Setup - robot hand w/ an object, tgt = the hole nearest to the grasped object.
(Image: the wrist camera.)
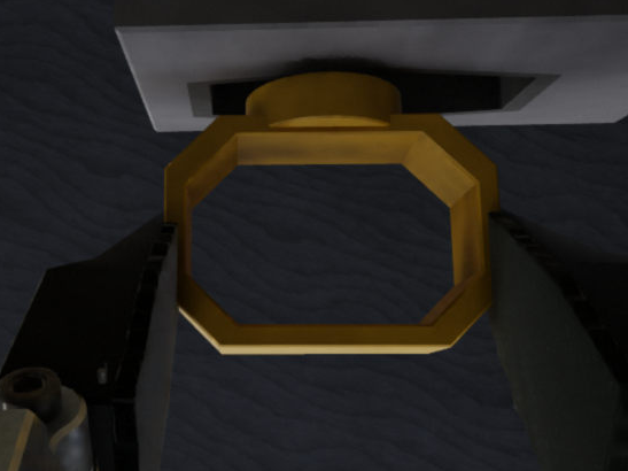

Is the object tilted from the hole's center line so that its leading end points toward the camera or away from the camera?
Away

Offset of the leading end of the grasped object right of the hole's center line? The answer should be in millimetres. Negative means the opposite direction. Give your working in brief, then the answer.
Leading end at [322, 100], hole at [363, 97]
Gap along the axis ≈ 3.2 mm
Pushed straight in, it lands at [321, 80]
Its miss has a component of 41.1 px left
Scale that way ≈ 6.22 px/mm
Offset = 41.1 / 6.22 = 6.6 mm
Answer: -6.6

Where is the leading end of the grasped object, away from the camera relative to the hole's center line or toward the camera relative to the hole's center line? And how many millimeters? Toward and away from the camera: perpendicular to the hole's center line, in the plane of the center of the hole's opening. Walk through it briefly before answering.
Leading end at [322, 100], hole at [363, 97]
Gap along the axis ≈ 3.2 mm
Pushed straight in, it lands at [321, 80]
Its miss has a component of 19.6 px toward the camera
Scale that way ≈ 1.79 px/mm
Offset = 19.6 / 1.79 = 10.9 mm
Answer: 10.9 mm toward

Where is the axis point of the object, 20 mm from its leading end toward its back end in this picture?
[325, 225]

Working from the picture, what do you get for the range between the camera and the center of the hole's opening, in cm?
14.7 cm

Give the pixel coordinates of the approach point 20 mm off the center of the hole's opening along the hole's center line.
[367, 214]

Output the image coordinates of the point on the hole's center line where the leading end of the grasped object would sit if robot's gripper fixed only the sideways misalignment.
[364, 116]

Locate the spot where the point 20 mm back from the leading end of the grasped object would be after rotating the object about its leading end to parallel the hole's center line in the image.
[326, 226]
